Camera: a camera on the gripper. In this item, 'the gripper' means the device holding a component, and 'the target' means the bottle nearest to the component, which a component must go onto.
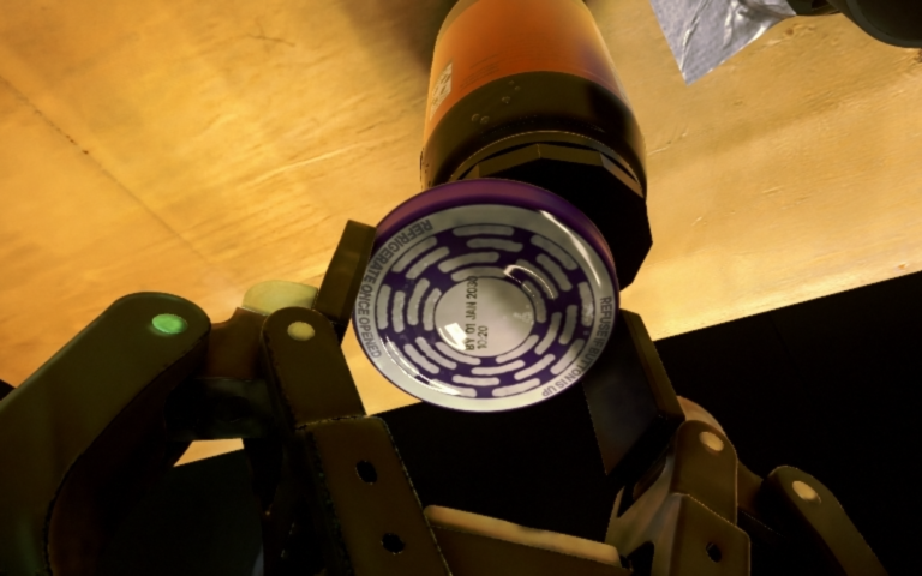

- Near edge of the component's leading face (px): (467, 177)
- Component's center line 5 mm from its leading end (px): (483, 311)
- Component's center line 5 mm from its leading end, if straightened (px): (483, 313)
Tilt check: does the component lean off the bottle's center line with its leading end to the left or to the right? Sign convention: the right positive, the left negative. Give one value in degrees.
-1
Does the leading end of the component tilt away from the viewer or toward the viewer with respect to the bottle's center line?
Away
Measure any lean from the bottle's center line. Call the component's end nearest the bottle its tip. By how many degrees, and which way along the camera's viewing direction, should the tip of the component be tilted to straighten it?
11° toward the camera
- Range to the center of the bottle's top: 15.4 cm
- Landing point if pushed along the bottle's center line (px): (482, 254)
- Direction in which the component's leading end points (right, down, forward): [0.01, -0.57, 0.82]
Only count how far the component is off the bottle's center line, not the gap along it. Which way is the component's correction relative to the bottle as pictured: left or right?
Right
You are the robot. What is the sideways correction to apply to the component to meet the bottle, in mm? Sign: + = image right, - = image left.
+16.5 mm
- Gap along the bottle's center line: 17.1 mm
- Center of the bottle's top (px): (542, 252)
